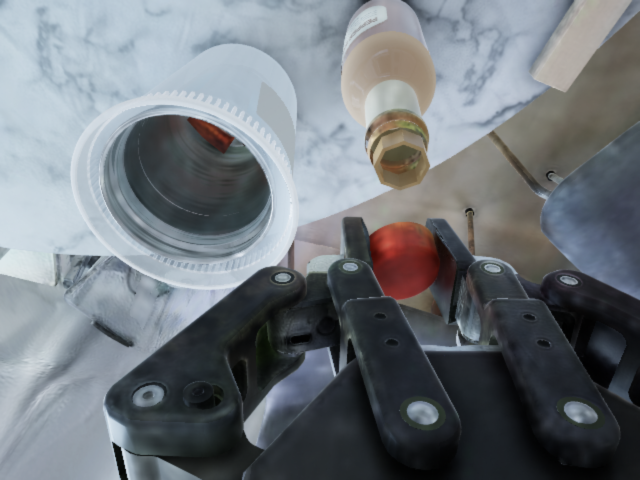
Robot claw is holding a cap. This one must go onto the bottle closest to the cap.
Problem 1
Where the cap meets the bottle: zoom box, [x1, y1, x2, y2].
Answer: [310, 90, 530, 310]
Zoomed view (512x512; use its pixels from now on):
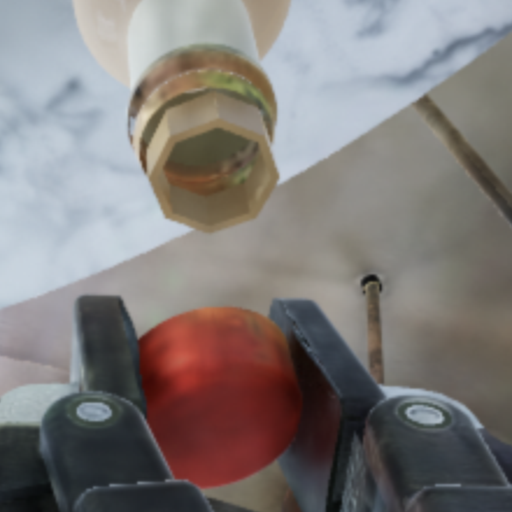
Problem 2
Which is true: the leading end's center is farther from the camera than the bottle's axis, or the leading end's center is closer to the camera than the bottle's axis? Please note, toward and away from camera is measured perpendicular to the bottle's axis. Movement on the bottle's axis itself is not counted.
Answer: farther
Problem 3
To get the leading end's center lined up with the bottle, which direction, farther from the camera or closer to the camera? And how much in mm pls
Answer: 14.2 mm closer
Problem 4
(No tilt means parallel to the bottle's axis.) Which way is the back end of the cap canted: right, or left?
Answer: It's canted right.
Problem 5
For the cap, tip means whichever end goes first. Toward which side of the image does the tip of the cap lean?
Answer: Left
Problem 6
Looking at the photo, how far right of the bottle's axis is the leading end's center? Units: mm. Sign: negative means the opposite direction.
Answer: -5.6
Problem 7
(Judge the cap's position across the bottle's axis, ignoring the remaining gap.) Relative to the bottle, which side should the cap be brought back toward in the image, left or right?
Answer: Right
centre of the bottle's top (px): (214, 178)
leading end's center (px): (202, 371)
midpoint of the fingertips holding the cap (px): (189, 352)
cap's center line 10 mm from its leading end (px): (215, 416)
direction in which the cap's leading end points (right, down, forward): [-0.05, -0.62, 0.78]
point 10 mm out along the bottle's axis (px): (219, 210)
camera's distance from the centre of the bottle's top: 18.2 cm
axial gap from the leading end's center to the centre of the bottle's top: 31.2 mm
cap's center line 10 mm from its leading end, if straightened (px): (207, 415)
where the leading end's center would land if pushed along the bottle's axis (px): (190, 255)
